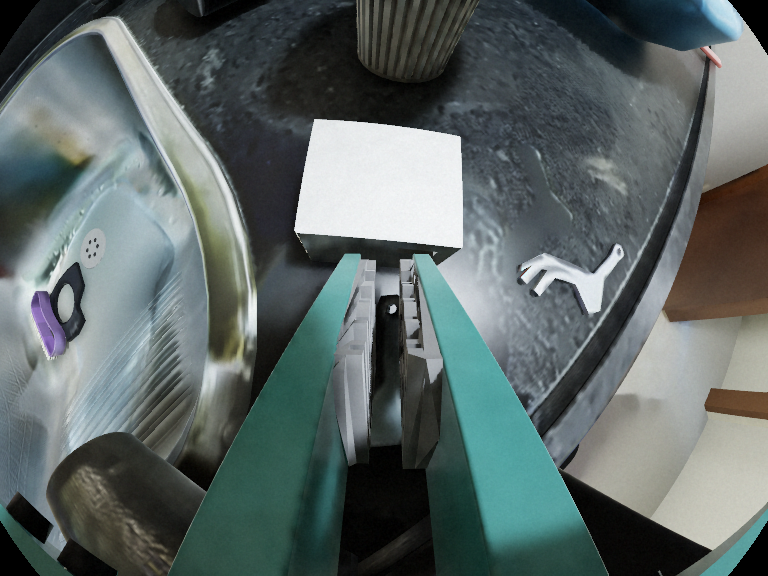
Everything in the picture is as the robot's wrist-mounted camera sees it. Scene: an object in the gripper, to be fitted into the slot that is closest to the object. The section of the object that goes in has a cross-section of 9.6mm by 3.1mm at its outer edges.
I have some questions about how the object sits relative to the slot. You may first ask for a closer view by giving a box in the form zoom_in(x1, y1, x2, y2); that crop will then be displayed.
zoom_in(290, 220, 530, 460)
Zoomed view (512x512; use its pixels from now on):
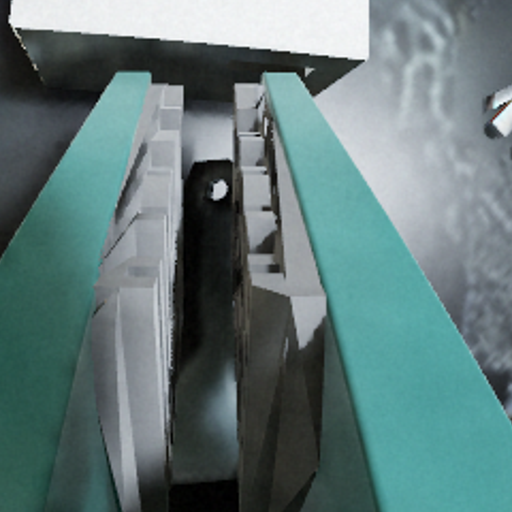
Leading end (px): [220, 159]
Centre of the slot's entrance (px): [269, 68]
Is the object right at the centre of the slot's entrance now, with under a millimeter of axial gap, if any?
No
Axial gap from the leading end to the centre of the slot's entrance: 13 mm
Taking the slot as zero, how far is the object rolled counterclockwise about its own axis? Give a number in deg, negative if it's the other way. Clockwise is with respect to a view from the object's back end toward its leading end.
19.2
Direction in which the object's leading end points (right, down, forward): [0.07, -0.99, 0.13]
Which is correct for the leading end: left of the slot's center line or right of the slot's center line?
Left
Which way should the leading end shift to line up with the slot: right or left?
Right
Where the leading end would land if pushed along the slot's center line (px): [226, 66]
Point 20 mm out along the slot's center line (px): [261, 216]
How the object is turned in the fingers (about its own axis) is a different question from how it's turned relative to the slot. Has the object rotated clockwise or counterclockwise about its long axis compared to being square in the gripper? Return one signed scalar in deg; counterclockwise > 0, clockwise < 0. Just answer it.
12.7
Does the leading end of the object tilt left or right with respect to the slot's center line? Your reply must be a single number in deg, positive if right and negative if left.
0.1
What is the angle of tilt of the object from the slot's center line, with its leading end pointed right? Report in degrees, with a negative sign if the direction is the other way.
0.1
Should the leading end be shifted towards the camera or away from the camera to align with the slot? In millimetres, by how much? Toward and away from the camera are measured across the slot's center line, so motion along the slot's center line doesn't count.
0 mm
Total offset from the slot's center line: 6 mm
